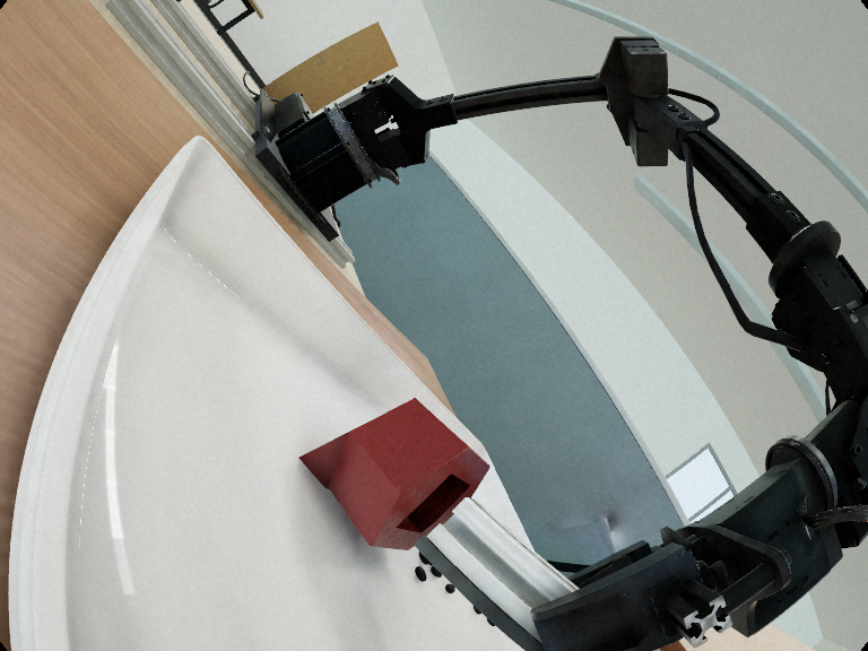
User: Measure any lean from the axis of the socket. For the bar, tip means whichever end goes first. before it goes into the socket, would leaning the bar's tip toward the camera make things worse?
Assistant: yes
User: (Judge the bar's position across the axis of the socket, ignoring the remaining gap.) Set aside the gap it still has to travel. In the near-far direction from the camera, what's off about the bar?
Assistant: It's too near the camera.
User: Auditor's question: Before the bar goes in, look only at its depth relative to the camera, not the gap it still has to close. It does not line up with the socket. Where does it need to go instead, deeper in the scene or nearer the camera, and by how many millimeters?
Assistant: Deeper in the scene, 2.2 mm
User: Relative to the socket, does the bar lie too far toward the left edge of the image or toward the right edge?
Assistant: It lies too far toward the left edge.
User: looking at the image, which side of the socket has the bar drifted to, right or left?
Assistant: left
